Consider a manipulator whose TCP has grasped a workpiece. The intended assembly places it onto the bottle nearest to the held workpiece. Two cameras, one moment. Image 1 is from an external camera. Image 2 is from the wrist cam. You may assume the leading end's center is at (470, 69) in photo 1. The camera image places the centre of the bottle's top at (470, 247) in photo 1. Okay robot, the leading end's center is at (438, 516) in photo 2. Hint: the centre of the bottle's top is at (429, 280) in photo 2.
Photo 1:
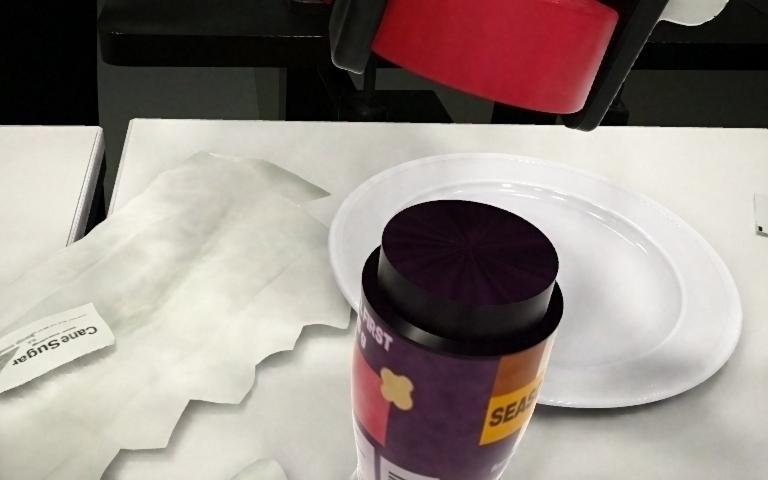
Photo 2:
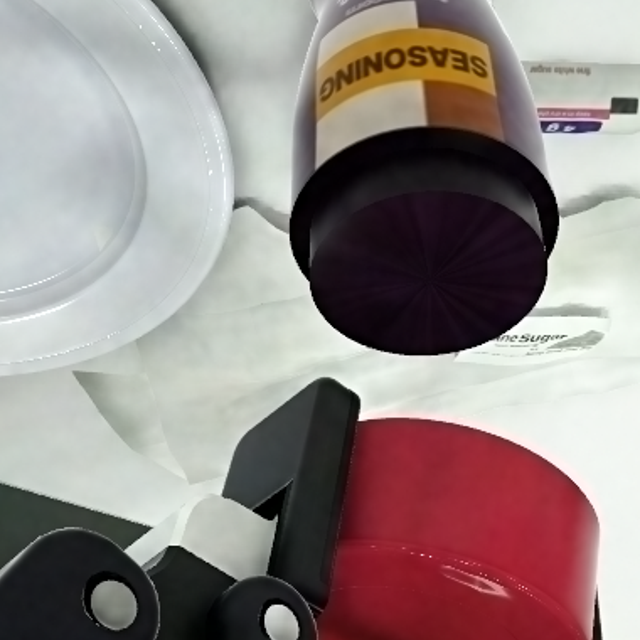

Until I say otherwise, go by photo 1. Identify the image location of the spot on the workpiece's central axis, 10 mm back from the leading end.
(486, 22)

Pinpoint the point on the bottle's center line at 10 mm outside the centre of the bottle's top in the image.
(477, 212)

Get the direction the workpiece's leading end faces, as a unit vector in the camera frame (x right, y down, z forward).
[-0.28, 0.87, 0.41]

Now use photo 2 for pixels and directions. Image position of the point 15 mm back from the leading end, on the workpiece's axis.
(419, 606)

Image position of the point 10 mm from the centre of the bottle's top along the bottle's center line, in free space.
(433, 323)

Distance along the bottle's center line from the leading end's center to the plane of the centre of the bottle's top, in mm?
41.2 mm

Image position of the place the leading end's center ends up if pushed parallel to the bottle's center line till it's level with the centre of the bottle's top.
(422, 315)

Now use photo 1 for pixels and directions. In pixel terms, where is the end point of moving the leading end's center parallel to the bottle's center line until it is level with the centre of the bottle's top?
(442, 228)

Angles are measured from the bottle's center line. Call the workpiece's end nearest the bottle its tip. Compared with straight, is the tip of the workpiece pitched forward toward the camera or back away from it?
The tip is pitched forward toward the camera.

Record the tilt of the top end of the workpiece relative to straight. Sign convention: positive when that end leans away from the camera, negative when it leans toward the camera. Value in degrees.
12°

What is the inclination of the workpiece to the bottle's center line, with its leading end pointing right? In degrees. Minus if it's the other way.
-9

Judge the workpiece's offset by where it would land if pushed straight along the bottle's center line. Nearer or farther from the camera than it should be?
farther

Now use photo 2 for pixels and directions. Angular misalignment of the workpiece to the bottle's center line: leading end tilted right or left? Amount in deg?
right, 14°

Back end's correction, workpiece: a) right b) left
a
